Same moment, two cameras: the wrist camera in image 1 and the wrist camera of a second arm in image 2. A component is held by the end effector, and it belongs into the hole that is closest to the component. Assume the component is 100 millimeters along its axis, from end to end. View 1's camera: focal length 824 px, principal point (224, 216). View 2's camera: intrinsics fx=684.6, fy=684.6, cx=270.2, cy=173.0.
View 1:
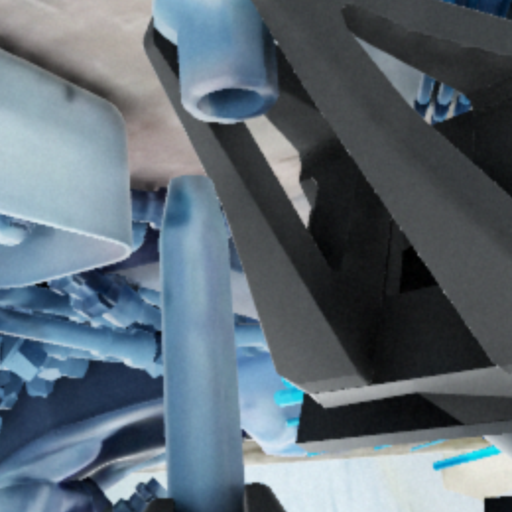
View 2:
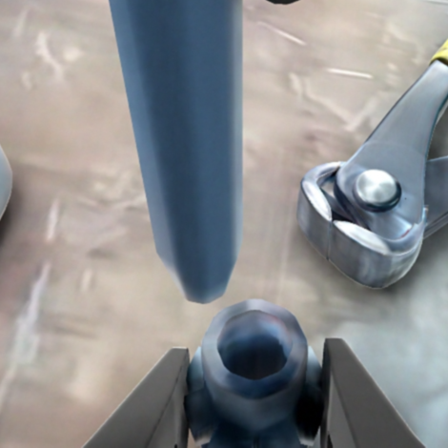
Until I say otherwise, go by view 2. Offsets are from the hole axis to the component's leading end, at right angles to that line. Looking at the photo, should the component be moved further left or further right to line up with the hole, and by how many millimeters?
Further right, 6.5 mm

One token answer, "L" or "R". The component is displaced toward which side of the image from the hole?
L

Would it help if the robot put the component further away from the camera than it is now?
No

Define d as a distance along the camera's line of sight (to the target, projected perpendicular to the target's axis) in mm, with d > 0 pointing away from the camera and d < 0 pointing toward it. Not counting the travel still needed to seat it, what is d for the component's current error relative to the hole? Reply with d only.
3.7

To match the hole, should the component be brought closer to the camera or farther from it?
Closer
